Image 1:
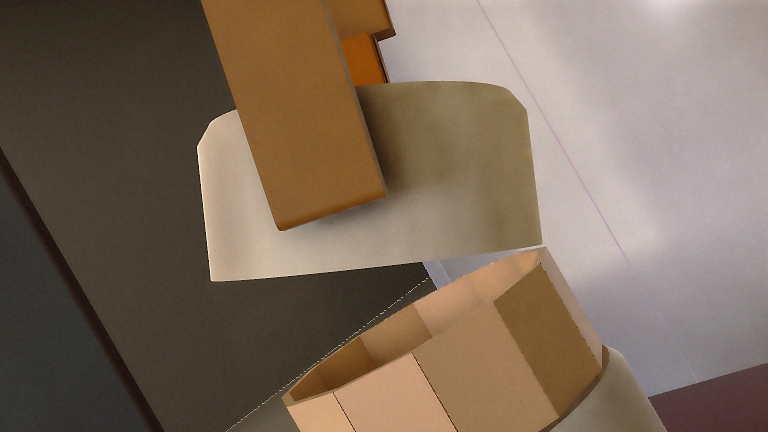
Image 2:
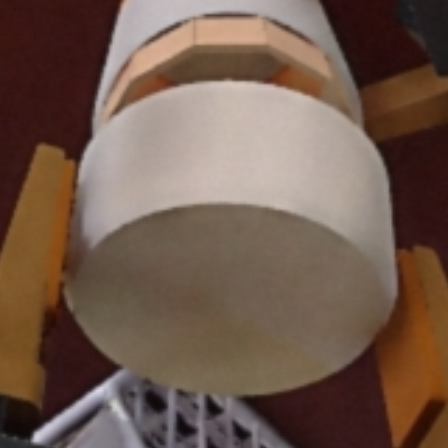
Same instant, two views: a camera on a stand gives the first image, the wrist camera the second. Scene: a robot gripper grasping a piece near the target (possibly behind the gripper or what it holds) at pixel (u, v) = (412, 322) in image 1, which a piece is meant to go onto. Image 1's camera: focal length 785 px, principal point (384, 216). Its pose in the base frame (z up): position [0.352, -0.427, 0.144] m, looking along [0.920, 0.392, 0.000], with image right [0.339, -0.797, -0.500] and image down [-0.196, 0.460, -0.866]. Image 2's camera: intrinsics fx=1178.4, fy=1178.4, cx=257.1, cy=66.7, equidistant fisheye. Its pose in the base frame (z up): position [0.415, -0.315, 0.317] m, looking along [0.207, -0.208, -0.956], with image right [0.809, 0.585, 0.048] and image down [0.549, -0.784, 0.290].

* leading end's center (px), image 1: (377, 261)
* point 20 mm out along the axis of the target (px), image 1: (348, 212)
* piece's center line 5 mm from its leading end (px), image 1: (373, 230)
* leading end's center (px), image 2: (232, 198)
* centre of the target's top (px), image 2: (231, 173)
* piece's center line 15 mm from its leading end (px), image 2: (229, 267)
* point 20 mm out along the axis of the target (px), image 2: (234, 220)
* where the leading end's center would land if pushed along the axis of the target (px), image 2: (231, 173)
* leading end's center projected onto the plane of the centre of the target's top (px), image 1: (412, 322)

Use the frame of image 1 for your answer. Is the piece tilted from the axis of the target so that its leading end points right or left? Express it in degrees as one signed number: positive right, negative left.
-24

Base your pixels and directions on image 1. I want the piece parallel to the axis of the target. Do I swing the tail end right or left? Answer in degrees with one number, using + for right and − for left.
-24

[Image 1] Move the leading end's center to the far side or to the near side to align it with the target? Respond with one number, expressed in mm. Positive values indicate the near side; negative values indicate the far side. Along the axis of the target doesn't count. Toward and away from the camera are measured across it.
0.0

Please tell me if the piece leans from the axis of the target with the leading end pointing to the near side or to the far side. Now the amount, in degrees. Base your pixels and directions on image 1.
1 degree to the near side

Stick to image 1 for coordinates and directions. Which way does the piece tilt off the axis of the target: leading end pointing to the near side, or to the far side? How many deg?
1 degree to the near side

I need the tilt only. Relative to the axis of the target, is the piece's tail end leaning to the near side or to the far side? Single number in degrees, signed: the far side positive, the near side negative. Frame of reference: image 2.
+23

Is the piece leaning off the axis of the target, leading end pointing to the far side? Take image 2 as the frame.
no
